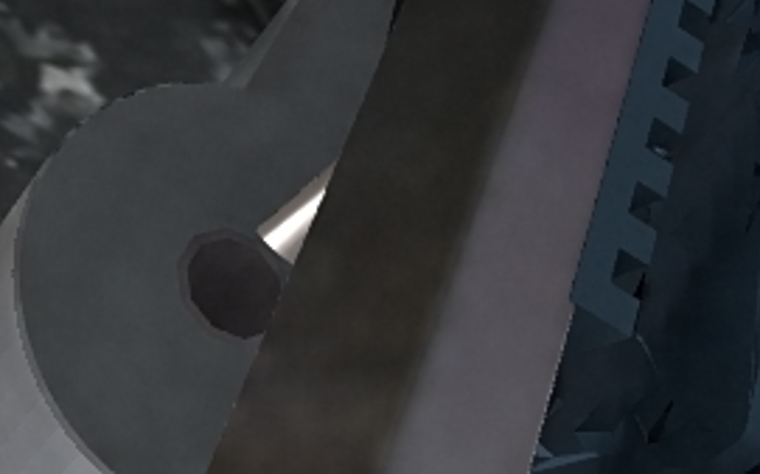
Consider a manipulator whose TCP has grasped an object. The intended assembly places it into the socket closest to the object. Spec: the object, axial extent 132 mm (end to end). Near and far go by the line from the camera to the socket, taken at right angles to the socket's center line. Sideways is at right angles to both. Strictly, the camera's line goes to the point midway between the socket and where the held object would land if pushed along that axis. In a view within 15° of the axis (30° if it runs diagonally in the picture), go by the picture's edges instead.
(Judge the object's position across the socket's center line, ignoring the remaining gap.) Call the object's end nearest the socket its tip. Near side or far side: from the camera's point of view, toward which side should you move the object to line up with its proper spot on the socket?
Far side

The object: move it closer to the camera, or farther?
Farther

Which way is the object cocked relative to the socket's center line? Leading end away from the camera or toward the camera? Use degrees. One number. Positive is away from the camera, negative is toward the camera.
-12.4
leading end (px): (282, 250)
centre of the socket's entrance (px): (235, 287)
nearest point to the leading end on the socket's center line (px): (333, 181)
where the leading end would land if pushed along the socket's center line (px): (184, 355)
